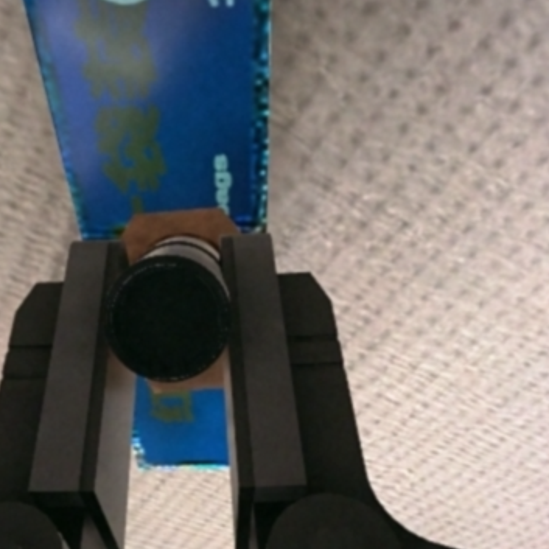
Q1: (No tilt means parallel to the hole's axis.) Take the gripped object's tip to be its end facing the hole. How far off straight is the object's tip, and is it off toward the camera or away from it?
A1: 26°, away from the camera
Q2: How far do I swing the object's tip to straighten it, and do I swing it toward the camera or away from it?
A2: 26°, toward the camera
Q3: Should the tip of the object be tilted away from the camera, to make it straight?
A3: No
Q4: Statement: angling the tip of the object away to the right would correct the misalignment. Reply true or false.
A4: false
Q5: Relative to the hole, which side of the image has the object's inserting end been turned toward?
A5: Right
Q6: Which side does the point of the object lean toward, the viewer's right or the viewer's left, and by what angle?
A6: The viewer's right, 3°
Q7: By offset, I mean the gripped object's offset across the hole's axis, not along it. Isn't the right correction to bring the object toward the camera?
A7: No
